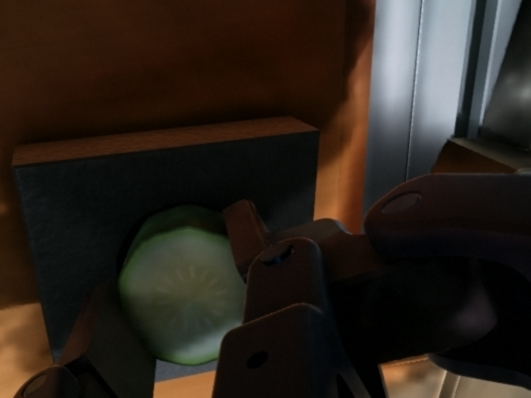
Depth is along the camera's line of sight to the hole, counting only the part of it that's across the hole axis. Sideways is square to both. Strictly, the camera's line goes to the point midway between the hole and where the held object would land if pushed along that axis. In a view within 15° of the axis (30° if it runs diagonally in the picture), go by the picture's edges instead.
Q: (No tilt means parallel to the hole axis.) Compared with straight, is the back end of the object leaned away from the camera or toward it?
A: Toward the camera
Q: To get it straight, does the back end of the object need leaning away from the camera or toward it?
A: Away from the camera
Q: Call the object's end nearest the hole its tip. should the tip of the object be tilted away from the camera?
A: no
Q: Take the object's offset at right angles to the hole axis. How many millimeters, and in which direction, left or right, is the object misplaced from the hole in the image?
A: 1 mm, right
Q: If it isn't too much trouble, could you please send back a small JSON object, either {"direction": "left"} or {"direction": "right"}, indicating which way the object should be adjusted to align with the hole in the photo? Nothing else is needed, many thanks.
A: {"direction": "left"}
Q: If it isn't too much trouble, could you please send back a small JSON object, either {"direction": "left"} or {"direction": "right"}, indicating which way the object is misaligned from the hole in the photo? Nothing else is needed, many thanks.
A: {"direction": "right"}
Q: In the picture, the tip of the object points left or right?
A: right
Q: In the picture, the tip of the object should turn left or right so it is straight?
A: left
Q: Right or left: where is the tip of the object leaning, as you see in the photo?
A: right
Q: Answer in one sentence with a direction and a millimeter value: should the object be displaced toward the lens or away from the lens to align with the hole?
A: It should be displaced 2 mm away from the lens.
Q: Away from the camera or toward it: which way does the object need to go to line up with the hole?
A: away
